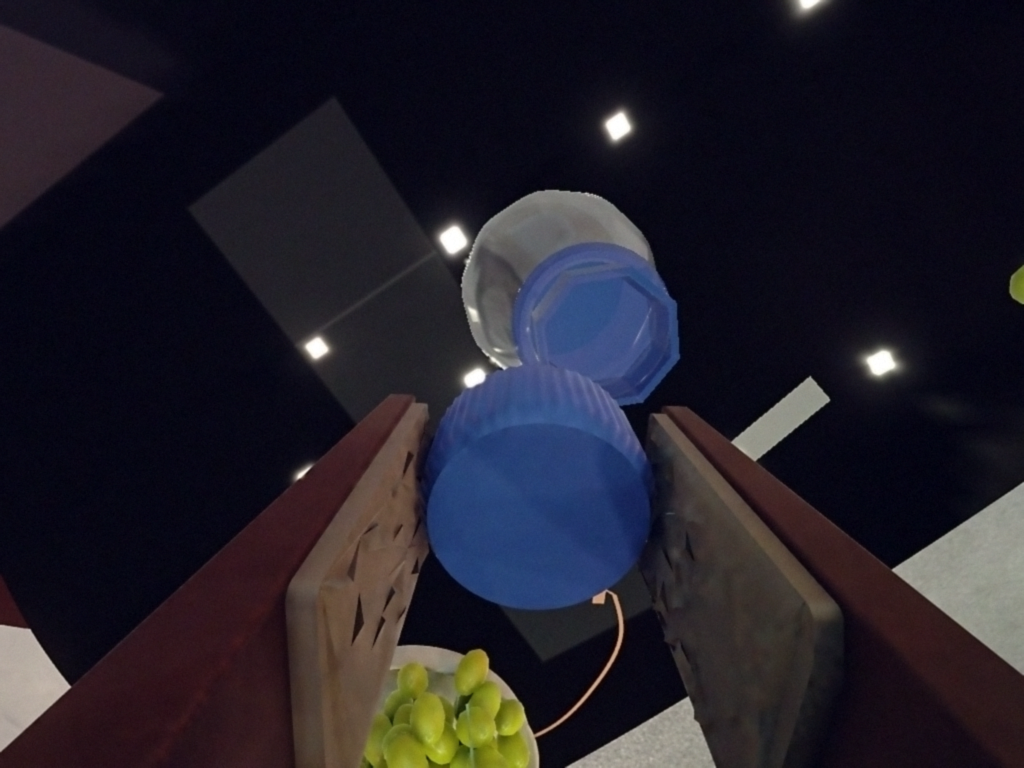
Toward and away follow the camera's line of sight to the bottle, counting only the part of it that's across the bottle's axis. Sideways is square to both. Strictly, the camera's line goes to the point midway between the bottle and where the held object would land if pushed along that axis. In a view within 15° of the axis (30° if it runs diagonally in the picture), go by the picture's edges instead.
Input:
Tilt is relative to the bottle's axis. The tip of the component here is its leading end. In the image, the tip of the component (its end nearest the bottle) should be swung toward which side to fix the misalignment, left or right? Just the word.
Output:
left

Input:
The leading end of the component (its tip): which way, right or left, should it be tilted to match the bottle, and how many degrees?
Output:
Left, 3°

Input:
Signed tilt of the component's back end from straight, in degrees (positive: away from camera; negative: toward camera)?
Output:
+3°

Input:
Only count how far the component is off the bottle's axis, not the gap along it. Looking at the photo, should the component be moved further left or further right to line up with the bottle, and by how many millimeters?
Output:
Further right, 18.2 mm

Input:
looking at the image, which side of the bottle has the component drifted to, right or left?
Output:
left

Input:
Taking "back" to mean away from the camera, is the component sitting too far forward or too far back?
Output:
too far back

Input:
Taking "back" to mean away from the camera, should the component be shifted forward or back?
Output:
forward

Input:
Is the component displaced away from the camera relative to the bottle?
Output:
Yes
